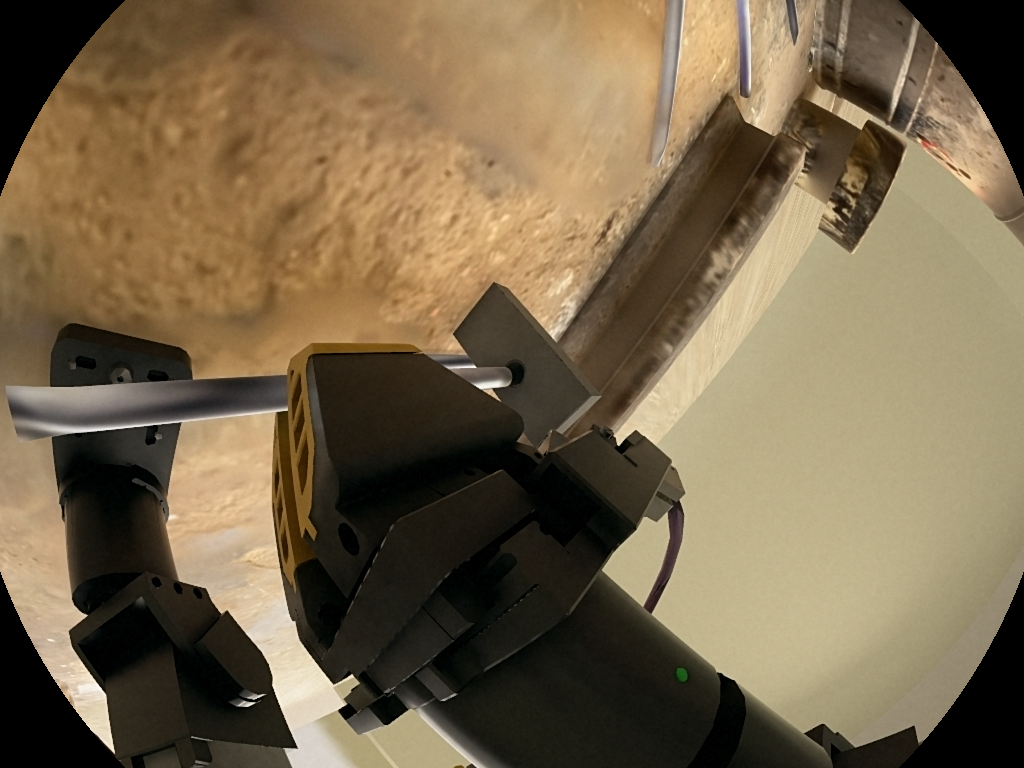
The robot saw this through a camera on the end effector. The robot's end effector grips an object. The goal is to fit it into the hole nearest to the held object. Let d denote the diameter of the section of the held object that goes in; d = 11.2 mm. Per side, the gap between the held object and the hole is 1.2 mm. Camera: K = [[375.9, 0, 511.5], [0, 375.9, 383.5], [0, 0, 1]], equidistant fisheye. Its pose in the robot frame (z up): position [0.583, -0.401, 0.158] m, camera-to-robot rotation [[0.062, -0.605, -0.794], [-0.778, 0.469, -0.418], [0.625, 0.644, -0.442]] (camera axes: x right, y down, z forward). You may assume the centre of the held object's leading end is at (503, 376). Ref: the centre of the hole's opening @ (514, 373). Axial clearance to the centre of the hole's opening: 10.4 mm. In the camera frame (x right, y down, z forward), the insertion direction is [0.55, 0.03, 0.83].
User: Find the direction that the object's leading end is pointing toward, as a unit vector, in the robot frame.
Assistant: [-0.61, -0.79, -0.08]
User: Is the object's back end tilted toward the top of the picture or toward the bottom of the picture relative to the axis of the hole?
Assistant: Down
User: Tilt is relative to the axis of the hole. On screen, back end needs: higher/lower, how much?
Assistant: Higher, 4.7°
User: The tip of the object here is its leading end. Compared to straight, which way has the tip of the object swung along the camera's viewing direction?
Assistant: Away from the camera
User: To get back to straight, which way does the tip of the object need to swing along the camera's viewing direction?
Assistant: Toward the camera
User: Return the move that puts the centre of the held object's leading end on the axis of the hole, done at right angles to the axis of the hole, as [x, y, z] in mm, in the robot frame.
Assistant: [1.6, -1.4, -1.2]
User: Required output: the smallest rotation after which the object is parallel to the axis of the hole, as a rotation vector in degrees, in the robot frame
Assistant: [-4, 3, -2]
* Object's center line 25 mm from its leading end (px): (477, 378)
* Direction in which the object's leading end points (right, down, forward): [0.52, -0.05, 0.85]
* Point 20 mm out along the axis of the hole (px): (494, 371)
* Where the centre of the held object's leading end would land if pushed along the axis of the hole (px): (513, 377)
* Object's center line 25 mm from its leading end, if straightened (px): (475, 374)
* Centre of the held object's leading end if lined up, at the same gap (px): (504, 372)
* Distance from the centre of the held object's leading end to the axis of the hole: 2.5 mm
